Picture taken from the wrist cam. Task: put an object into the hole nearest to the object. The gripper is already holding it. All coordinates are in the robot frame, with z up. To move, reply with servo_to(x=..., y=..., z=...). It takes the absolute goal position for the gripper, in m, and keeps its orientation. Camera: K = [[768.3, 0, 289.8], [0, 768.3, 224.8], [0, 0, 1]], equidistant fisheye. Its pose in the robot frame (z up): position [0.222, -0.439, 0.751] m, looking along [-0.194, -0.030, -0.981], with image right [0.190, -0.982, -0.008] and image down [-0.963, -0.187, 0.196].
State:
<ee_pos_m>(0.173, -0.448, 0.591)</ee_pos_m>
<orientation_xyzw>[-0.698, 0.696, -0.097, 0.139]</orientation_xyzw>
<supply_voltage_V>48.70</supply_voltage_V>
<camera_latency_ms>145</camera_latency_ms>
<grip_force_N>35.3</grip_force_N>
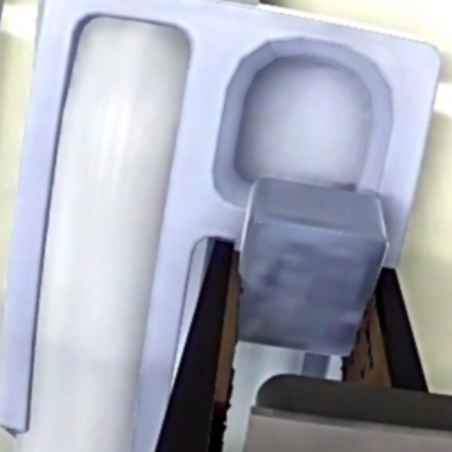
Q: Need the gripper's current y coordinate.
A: -0.448
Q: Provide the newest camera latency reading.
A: 145 ms
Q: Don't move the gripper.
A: servo_to(x=0.173, y=-0.448, z=0.591)
